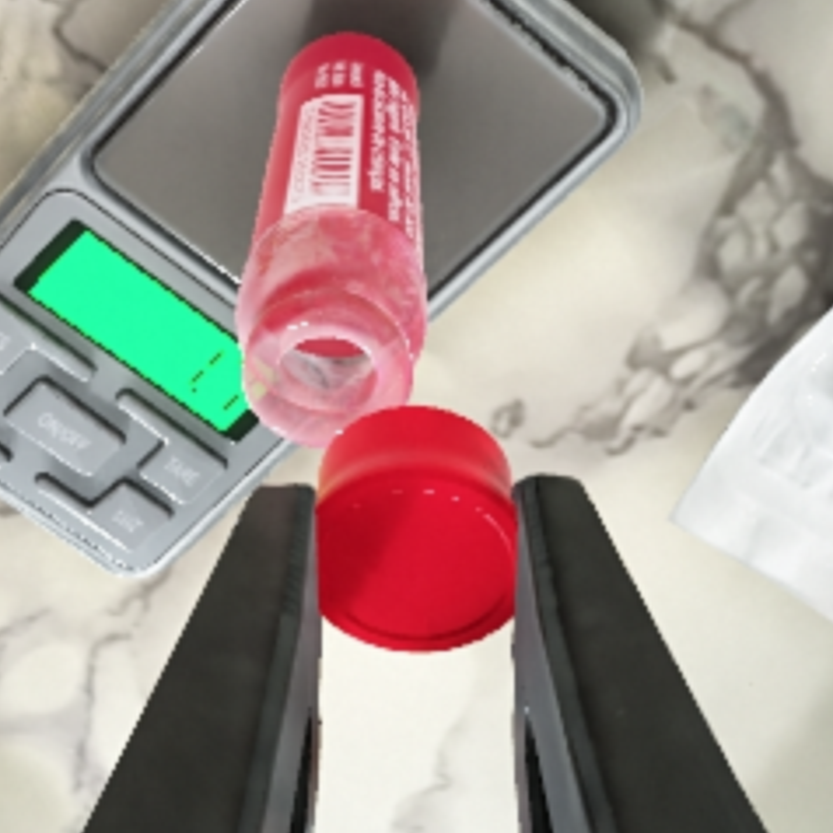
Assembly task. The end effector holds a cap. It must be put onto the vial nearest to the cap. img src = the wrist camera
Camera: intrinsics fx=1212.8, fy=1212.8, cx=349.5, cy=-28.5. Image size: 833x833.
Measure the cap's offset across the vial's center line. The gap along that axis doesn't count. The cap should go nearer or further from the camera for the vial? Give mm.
Nearer, 1.6 mm.
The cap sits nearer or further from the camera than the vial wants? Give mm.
Further, 1.6 mm.
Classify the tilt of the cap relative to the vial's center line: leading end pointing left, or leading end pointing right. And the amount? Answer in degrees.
0°
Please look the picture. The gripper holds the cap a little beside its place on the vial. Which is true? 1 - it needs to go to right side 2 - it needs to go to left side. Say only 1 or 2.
2
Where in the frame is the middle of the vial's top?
[326, 383]
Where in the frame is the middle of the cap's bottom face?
[414, 481]
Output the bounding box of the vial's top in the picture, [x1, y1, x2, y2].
[240, 311, 412, 453]
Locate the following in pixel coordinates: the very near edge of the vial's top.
[327, 310]
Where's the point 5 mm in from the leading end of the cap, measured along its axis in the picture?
[415, 528]
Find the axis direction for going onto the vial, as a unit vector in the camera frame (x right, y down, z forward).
[0.03, -0.34, 0.94]
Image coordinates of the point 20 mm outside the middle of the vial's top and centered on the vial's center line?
[313, 559]
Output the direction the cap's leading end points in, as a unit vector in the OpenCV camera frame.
[0.04, -0.35, 0.94]
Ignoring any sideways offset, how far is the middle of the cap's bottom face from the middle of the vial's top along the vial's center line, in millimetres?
9.9 mm
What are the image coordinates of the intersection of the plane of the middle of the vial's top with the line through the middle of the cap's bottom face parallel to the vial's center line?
[412, 401]
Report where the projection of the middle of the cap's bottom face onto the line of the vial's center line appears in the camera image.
[320, 462]
